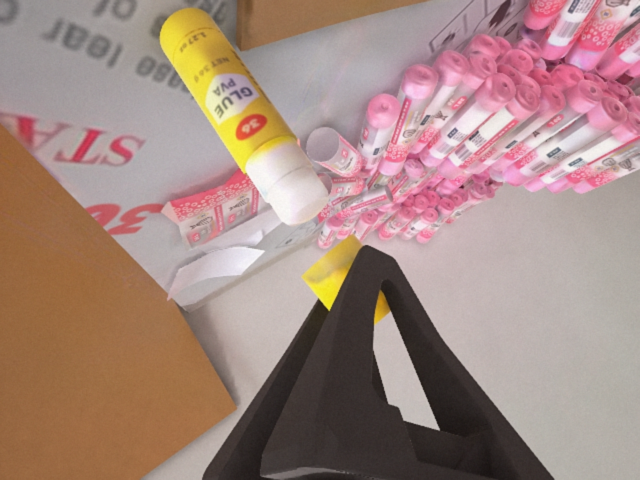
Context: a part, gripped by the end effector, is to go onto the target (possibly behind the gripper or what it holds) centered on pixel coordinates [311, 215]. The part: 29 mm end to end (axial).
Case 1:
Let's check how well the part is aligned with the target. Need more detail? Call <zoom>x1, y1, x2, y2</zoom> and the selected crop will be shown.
<zoom>250, 180, 450, 380</zoom>
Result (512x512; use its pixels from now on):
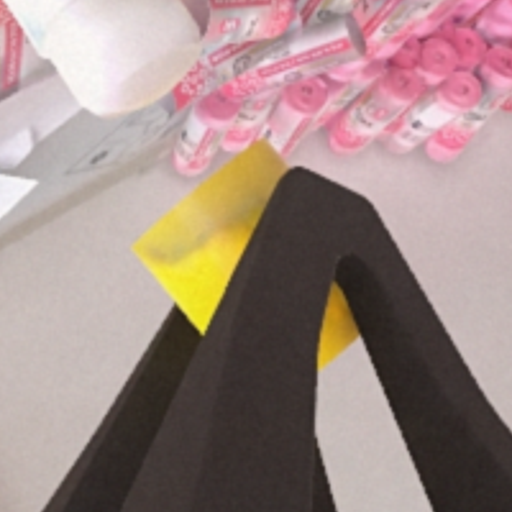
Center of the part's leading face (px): [198, 192]
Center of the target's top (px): [157, 90]
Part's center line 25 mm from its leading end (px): [307, 323]
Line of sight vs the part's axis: 87 degrees
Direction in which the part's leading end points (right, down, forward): [-0.64, -0.76, 0.10]
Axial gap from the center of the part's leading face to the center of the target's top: 15.1 mm
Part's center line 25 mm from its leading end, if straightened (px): [295, 334]
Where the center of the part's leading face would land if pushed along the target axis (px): [142, 111]
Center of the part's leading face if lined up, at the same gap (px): [215, 174]
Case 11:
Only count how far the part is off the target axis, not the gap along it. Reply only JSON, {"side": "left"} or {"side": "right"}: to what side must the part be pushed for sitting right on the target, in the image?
{"side": "right"}
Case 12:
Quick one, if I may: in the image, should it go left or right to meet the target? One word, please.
right
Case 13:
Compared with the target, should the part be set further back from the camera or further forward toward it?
Further forward
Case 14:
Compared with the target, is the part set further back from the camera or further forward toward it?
Further back
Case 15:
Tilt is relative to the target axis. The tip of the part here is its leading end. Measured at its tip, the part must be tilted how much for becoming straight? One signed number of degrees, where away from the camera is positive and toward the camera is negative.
+6°
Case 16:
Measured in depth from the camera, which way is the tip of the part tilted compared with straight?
Toward the camera
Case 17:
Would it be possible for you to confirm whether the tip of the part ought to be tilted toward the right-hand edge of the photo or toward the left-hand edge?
It ought to be tilted toward the right-hand edge.
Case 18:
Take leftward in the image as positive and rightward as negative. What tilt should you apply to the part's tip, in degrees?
-5°
